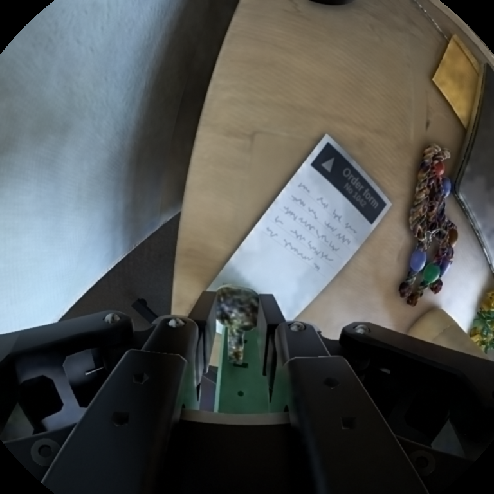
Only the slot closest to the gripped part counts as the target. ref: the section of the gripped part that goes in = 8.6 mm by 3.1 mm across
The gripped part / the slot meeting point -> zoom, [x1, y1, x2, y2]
[190, 310, 290, 410]
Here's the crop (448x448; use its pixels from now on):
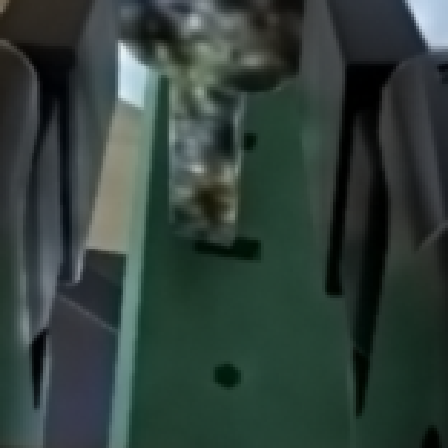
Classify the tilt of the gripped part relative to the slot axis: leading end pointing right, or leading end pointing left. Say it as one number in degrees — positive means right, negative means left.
11
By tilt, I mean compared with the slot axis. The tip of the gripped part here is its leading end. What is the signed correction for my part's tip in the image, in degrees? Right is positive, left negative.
-11°
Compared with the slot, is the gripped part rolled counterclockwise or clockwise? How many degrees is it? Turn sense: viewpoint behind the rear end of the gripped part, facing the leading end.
clockwise, 15°
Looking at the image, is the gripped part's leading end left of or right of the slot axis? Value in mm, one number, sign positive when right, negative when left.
-3.8
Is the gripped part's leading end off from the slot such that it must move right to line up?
yes
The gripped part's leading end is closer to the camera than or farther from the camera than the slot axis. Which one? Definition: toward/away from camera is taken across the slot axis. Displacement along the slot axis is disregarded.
closer
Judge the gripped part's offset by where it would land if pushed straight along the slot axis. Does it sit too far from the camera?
No.
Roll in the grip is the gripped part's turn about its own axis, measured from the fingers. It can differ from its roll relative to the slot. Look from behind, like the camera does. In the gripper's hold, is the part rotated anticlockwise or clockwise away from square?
It's rotated clockwise by 14 degrees.
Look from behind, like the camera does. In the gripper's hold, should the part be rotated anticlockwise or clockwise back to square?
It should be rotated anticlockwise by 14 degrees.
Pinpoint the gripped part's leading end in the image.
x=203, y=231
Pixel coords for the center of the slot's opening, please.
x=227, y=246
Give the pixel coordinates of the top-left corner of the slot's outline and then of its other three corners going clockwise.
x=194, y=230, x=260, y=240, x=261, y=262, x=193, y=252
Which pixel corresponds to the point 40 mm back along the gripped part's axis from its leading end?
x=213, y=2
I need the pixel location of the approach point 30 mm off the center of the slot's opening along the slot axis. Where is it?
x=286, y=97
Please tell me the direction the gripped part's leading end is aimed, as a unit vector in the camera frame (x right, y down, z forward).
[-0.06, 0.93, 0.35]
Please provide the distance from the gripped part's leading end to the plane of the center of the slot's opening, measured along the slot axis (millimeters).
2.7 mm
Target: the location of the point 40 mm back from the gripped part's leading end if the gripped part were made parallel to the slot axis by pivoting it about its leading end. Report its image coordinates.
x=282, y=11
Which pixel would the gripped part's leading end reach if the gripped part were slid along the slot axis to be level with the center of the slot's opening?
x=199, y=243
